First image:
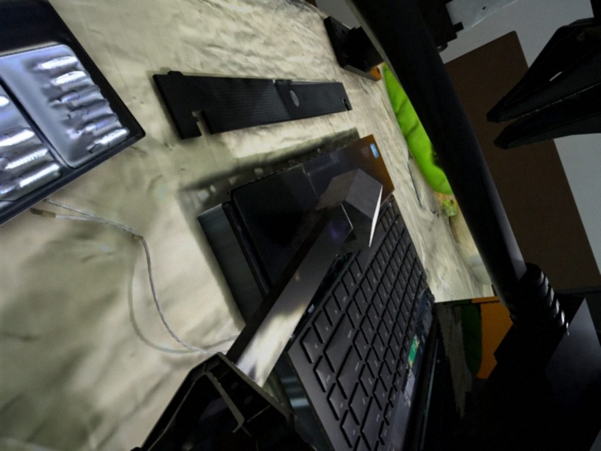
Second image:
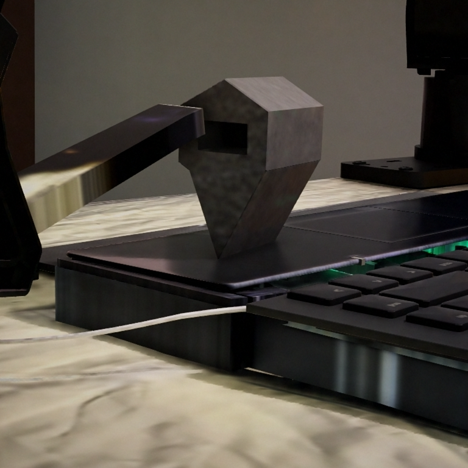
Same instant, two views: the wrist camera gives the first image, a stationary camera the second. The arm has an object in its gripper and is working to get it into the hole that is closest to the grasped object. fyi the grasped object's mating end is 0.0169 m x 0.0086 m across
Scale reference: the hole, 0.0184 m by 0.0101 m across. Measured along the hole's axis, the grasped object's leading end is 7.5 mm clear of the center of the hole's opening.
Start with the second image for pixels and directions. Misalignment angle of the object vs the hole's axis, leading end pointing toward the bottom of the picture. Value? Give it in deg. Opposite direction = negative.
-11.3
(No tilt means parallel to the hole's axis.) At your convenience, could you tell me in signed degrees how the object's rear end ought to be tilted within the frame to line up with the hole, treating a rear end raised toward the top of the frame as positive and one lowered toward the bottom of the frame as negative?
+11.3°
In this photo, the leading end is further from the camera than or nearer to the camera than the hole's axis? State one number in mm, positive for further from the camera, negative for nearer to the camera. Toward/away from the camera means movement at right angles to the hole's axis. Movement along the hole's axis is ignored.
+10
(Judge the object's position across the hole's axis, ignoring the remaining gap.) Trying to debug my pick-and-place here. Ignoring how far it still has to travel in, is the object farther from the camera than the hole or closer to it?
Farther
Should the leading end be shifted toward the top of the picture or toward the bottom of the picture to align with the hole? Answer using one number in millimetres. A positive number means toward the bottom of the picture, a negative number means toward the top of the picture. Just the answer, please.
+7
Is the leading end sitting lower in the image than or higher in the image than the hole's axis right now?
higher
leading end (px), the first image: x=341, y=216
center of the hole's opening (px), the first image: x=342, y=228
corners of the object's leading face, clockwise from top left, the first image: x=327, y=205, x=340, y=202, x=354, y=228, x=341, y=230
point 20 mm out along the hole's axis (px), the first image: x=335, y=248
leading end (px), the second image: x=182, y=118
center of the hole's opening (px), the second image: x=222, y=137
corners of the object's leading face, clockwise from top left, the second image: x=158, y=103, x=205, y=107, x=206, y=133, x=160, y=129
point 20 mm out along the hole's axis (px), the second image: x=192, y=141
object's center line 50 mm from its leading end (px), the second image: x=101, y=160
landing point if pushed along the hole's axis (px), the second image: x=193, y=117
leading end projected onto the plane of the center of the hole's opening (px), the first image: x=343, y=210
